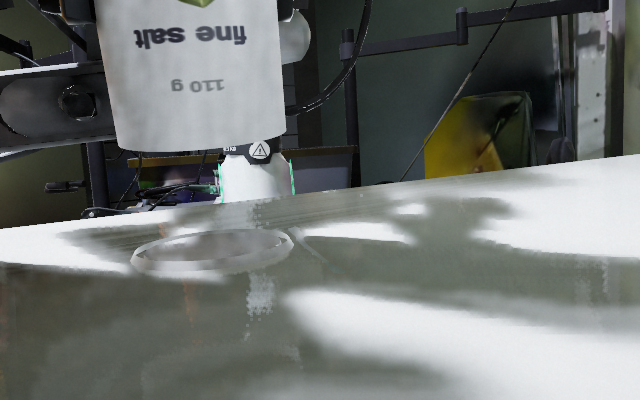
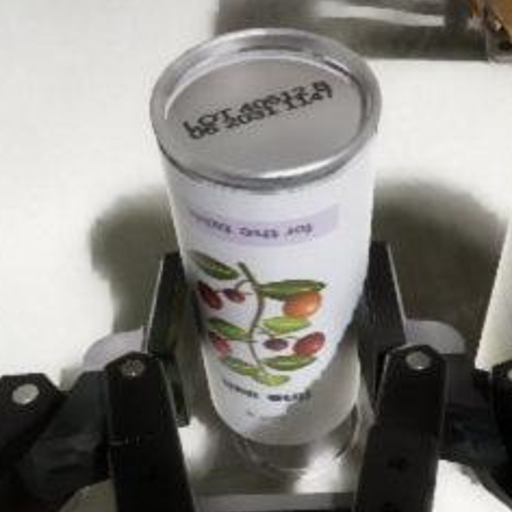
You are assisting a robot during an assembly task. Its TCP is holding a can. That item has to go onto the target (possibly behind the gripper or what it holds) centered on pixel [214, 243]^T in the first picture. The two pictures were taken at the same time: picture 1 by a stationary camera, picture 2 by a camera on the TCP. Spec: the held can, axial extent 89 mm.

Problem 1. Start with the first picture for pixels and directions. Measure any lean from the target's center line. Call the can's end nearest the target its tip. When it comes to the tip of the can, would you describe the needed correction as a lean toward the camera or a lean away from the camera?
Toward

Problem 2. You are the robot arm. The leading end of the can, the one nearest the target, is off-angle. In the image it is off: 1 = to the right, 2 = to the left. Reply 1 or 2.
1

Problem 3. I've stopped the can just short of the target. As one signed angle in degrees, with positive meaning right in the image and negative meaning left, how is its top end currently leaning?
-2°
